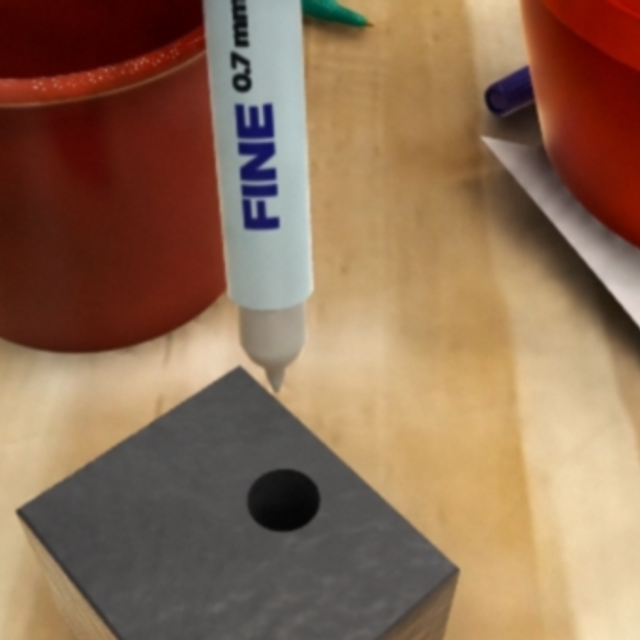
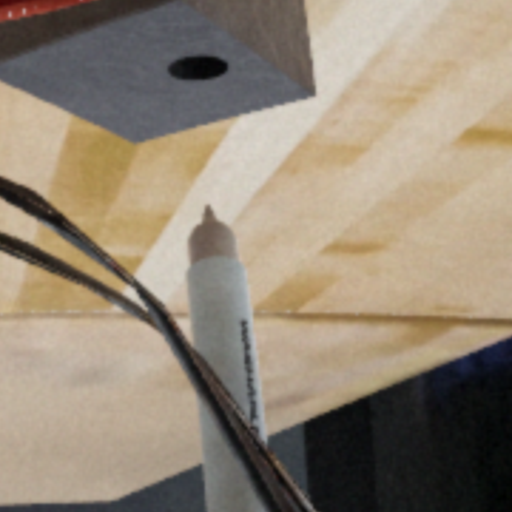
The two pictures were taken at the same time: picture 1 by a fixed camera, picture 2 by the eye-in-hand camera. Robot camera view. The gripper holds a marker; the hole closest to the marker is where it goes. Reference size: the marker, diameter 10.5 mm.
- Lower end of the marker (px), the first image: (276, 391)
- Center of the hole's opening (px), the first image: (283, 499)
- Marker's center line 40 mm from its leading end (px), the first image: (257, 86)
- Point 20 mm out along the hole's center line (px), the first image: (280, 421)
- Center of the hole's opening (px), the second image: (198, 68)
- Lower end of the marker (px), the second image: (207, 206)
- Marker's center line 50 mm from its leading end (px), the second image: (235, 460)
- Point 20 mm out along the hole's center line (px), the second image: (206, 168)
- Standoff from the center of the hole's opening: 27.1 mm
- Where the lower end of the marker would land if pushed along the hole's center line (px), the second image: (196, 68)
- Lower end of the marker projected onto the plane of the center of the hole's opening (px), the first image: (281, 501)
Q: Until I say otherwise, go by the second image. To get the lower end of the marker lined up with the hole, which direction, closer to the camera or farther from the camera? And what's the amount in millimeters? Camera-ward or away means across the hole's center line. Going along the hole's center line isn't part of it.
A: Closer, 0.2 mm
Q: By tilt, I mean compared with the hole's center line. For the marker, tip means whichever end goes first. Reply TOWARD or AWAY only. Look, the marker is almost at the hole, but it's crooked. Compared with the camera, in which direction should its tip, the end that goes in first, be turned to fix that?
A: TOWARD
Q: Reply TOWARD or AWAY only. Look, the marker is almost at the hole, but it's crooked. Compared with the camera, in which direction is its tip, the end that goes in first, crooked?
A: AWAY
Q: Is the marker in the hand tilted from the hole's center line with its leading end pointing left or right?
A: Left
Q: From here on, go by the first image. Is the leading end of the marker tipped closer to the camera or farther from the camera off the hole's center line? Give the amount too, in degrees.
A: Closer, 19 degrees
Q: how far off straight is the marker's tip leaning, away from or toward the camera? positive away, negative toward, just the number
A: -19°
